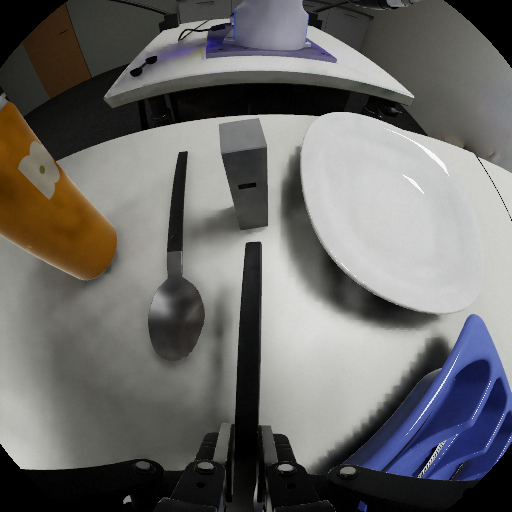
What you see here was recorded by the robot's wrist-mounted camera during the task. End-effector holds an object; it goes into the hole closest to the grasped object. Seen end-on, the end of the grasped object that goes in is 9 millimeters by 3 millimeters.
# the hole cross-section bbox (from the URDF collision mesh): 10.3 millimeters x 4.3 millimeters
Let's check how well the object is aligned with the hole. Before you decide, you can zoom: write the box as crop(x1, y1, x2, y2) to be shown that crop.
crop(180, 170, 320, 310)
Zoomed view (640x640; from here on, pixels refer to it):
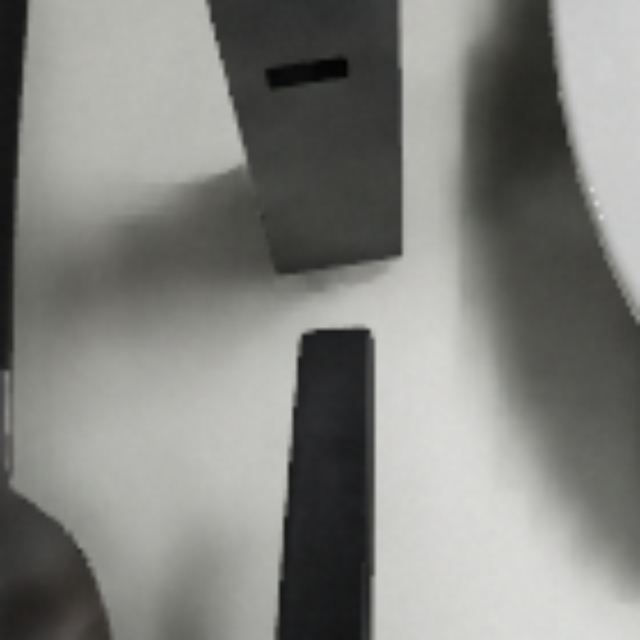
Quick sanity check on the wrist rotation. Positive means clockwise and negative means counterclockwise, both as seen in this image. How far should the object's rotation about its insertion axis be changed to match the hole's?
11°
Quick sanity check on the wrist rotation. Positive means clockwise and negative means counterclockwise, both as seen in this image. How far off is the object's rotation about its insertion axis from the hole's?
-11°
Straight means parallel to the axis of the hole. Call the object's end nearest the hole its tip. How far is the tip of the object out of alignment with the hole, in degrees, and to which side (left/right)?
10 degrees, right
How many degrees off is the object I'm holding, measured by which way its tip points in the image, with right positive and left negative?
10°
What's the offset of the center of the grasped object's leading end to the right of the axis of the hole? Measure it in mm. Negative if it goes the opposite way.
-1.3
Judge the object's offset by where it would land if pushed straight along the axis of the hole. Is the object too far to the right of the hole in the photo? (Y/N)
N
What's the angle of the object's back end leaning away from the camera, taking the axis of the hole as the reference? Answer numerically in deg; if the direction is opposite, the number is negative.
-2
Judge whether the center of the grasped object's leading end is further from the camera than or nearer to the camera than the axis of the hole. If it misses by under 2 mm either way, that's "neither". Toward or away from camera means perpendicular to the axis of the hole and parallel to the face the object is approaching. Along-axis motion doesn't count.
further
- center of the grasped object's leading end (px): [337, 329]
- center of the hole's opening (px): [307, 73]
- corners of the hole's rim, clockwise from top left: [264, 68], [347, 56], [349, 77], [268, 89]
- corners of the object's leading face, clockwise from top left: [299, 326], [370, 320], [376, 332], [306, 337]
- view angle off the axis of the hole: 51 deg
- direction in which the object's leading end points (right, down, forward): [0.04, -0.92, 0.38]
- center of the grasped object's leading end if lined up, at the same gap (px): [345, 302]
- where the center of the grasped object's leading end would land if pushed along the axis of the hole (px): [302, 106]
